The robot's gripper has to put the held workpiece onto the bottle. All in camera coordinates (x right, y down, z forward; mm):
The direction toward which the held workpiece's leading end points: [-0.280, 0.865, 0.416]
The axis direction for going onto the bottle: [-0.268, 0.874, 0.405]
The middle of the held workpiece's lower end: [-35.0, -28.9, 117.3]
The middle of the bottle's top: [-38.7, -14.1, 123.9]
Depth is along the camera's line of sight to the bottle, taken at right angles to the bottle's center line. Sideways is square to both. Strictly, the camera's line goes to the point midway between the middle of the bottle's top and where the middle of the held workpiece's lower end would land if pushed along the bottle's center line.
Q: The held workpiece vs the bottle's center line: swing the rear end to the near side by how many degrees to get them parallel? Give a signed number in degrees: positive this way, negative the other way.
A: -0.9
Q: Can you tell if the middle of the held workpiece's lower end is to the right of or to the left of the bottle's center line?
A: left
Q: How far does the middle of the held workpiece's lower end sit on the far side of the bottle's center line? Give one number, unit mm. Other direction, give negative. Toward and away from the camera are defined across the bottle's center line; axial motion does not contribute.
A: 0.4
